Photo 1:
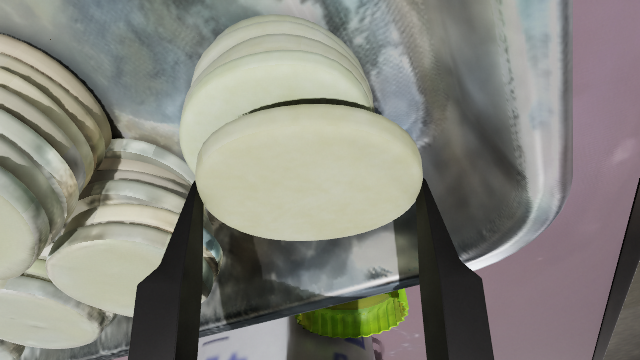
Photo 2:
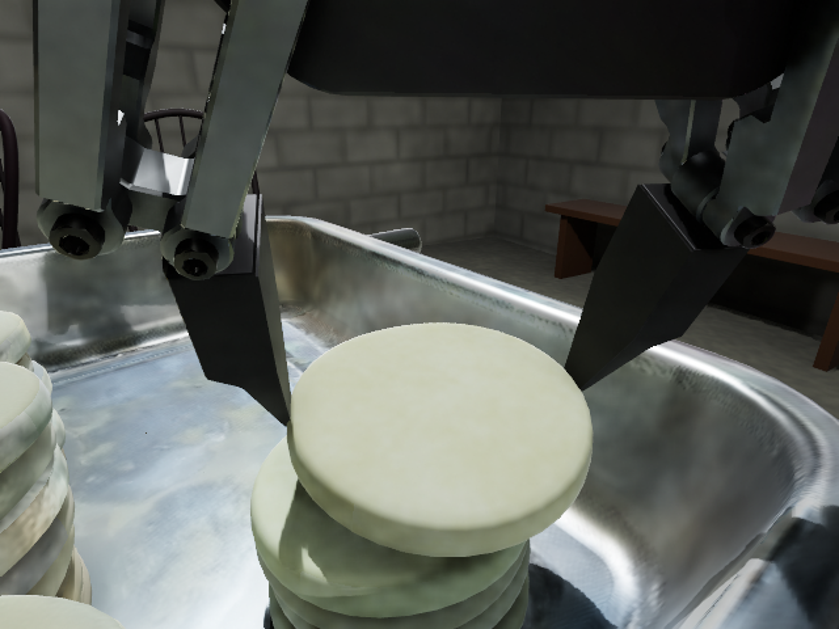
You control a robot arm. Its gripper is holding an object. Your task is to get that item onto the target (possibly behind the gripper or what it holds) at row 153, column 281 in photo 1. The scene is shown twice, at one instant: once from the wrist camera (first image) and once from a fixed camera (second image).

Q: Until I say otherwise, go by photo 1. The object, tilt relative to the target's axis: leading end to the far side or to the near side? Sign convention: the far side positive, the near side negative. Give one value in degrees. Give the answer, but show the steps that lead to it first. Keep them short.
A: Leading end at (310,175)
10 mm back along its center line: (310,199)
If it were straight, that would be at (310,196)
The difference has a component of 3.5 px to the far side
At about 1.98 px/mm, that's 3.5 / 1.98 = 1.8 mm
Its tail end leans asin(1.8 / 10) = 10° that way, so its leading end points to the near side
Answer: -10

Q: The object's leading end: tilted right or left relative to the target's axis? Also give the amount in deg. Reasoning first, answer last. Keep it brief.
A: Leading end at (310,175)
10 mm back along its center line: (310,199)
If it were straight, that would be at (310,196)
The difference has a component of 0.7 px right
At about 2.95 px/mm, that's 0.7 / 2.95 = 0.2 mm
Its tail end leans asin(0.2 / 10) = 1° that way, so its leading end points left
Answer: Left, 1 degree
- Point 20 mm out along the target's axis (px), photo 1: (277,192)
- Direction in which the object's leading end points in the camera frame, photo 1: [-0.03, -0.82, 0.57]
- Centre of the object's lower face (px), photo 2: (438,421)
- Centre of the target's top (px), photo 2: (397,460)
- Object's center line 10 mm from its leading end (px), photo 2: (440,393)
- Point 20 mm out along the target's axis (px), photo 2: (396,397)
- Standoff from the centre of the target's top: 11.3 mm
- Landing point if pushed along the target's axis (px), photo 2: (437,456)
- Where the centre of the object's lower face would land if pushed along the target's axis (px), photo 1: (310,154)

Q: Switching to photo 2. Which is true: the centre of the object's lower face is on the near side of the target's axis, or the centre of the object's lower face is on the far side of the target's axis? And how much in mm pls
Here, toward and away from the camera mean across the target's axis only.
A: Far side, 1.6 mm

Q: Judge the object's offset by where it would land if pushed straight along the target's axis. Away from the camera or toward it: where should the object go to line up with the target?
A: Toward it
